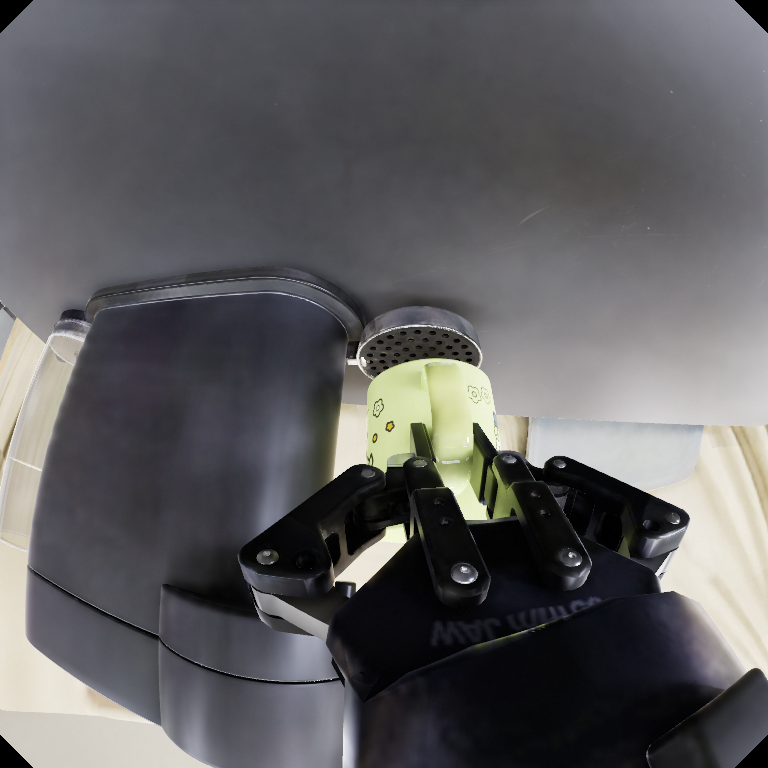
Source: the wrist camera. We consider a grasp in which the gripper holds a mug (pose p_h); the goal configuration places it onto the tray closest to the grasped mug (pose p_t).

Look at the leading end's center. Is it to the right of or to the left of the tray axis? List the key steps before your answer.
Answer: Leading end at [429, 392], tray at [414, 362]
Gap along the axis ≈ 23.4 mm
Pushed straight on, it lands at [428, 362]
Its miss has a component of 14.7 px right
Scale that way ≈ 1.41 px/mm
Offset = 14.7 / 1.41 = 10.4 mm
So: Right
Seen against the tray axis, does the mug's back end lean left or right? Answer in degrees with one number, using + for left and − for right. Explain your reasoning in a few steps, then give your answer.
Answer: Leading end at [429, 392]
30 mm back along its center line: [431, 433]
If it were straight, that would be at [428, 434]
The difference has a component of 2.9 px right
At about 1.55 px/mm, that's 2.9 / 1.55 = 1.9 mm
Its back end leans asin(1.9 / 30) = 4° that way, so its leading end points left
So: -4
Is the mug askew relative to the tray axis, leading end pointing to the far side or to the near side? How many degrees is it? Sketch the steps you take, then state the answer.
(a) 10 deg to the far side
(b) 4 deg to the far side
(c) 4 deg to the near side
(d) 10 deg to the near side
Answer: If it were straight, the mug would be seen about 65° from end-on
It's seen about 61° from end-on
Its back end leans 65 - 61 = 4° to the near side, so its leading end points to the far side
So: b
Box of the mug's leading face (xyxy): [367, 357, 489, 418]
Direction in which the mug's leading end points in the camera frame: [0.00, -0.86, 0.51]
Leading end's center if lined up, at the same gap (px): [413, 392]
